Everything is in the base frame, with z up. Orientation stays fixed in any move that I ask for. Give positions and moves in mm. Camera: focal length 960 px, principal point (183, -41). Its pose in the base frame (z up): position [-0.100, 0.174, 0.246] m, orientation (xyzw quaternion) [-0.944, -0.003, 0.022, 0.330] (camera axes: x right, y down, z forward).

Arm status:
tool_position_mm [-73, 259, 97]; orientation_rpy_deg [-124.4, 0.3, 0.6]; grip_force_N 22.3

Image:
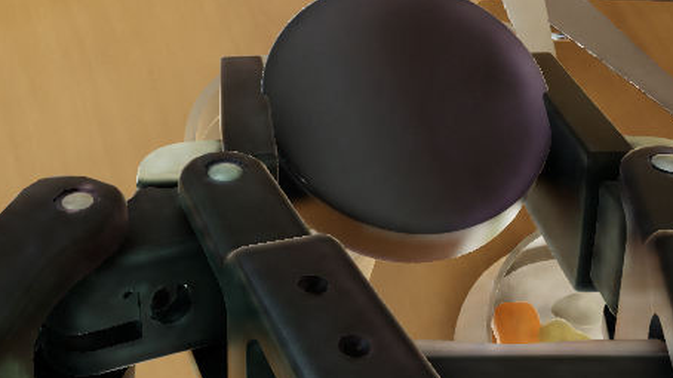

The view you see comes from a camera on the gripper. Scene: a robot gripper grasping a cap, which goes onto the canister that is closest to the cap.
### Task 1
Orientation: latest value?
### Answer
[-124.4, 0.3, 0.6]
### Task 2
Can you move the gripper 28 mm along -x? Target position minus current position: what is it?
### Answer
[-28, 0, 0]
